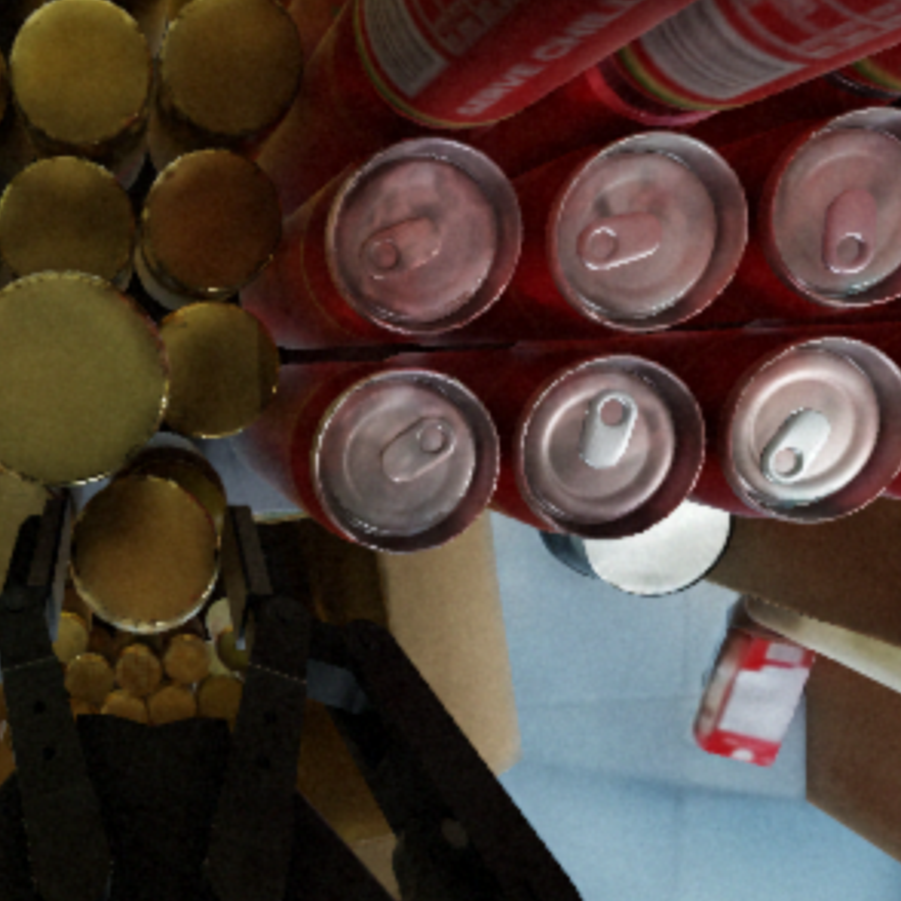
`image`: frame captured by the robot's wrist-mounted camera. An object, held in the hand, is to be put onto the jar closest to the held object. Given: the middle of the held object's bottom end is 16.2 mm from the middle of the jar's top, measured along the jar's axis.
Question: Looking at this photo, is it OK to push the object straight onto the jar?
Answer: No. Tilt the object's tail end 6° left and 30° farther from the camera, pivoting on its leading end. Move the object 11.6 mm right and 3.3 mm closer to the camera. Then push it straight on.

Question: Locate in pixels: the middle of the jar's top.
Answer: (170, 523)

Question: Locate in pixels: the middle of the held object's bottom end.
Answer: (143, 553)

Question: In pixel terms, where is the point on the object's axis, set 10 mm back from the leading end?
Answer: (144, 547)

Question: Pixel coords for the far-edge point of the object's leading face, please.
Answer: (164, 630)

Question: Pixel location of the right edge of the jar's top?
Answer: (228, 511)

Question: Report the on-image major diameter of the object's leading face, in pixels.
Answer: 152

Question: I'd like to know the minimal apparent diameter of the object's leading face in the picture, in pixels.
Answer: 148

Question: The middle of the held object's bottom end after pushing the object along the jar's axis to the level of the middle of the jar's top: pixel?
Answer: (142, 538)
